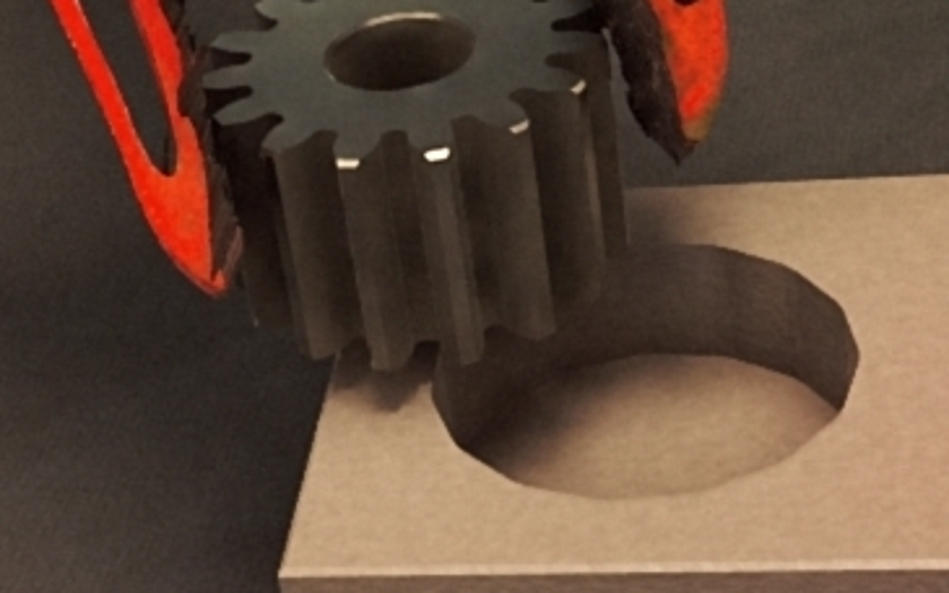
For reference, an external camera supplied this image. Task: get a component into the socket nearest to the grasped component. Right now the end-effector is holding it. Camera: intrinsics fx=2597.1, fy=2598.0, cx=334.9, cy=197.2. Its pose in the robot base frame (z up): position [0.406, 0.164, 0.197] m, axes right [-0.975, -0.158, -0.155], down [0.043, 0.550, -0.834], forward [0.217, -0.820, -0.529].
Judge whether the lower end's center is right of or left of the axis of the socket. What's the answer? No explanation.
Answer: left
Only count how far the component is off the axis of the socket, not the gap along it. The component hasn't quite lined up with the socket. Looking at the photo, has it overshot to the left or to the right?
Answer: It has overshot to the left.
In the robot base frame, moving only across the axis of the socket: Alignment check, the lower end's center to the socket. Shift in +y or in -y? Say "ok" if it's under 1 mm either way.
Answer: +y
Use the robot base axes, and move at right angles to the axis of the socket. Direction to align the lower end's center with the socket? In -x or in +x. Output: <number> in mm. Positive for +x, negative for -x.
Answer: -22.9
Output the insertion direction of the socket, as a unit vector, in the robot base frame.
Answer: [0.00, 0.00, -1.00]
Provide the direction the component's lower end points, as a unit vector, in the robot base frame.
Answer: [0.01, 0.00, -1.00]
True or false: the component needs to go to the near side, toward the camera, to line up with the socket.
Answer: True
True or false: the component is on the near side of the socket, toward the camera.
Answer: False
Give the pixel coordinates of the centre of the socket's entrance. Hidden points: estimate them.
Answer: (642, 362)
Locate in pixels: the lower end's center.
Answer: (431, 253)
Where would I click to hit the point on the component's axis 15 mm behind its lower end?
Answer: (412, 136)
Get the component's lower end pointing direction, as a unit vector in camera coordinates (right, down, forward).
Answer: [0.15, 0.83, 0.53]
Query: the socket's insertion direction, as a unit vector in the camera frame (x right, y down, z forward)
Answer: [0.15, 0.83, 0.53]
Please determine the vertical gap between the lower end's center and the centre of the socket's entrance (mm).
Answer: 6.3
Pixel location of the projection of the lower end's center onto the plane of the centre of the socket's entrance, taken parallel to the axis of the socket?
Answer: (439, 301)
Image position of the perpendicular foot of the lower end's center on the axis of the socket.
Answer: (636, 313)
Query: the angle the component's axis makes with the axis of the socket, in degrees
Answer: 0
